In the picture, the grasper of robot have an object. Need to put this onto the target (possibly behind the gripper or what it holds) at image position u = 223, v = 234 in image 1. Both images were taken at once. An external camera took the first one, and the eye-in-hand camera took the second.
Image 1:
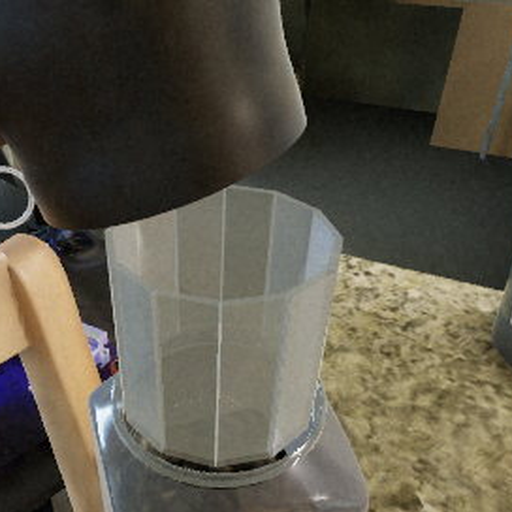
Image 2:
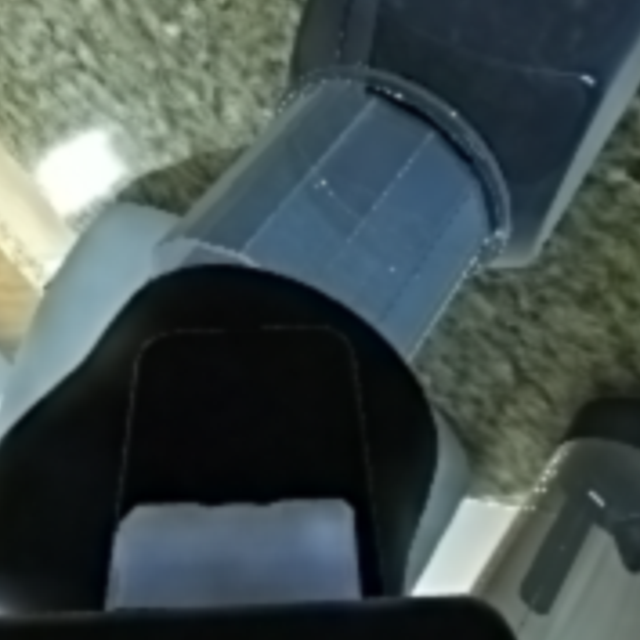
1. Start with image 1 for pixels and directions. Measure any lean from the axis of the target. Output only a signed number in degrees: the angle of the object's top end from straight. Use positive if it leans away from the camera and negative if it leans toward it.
6
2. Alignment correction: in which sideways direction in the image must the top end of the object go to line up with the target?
Right
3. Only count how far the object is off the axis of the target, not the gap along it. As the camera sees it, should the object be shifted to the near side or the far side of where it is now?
the near side
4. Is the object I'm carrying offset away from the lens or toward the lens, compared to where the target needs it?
It's offset away from the lens.
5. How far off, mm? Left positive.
9 mm
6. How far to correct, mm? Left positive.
-9 mm
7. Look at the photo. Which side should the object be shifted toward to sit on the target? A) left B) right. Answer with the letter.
B
